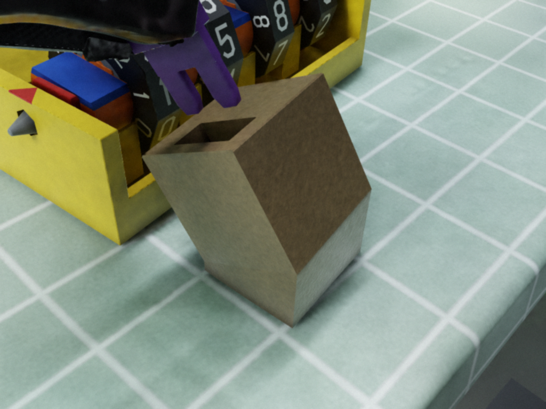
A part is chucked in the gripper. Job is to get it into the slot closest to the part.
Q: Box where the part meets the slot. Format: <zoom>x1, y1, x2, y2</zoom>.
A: <zoom>110, 0, 310, 200</zoom>
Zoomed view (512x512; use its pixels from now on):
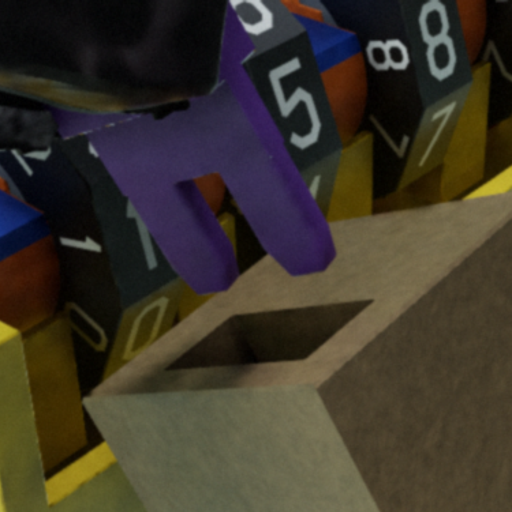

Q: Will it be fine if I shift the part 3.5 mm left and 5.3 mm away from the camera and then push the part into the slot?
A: Not yet. That move goes the wrong way. Swing the part's rear end 3 degrees right and 5 degrees away from the camera, pivoting on its leading end. Roll it 9 degrees clockwise, as seen from its rear end. Move the part 3.5 mm left and 5.3 mm toward the camera. Then slide it straight in.

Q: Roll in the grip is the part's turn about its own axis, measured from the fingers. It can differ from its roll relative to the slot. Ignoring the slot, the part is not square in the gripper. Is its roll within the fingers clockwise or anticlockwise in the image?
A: Anticlockwise

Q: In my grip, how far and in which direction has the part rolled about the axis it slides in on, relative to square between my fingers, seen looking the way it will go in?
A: 9° counterclockwise
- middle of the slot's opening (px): [265, 335]
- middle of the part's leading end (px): [266, 278]
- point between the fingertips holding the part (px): [120, 65]
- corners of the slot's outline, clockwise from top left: [162, 370], [232, 315], [376, 298], [304, 359]
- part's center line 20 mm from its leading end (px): [187, 145]
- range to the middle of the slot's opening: 20.4 cm
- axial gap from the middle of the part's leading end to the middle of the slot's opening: 5.2 mm
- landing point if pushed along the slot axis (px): [284, 312]
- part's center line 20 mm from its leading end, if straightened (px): [194, 138]
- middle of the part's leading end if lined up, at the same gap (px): [247, 300]
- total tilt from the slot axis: 6 degrees
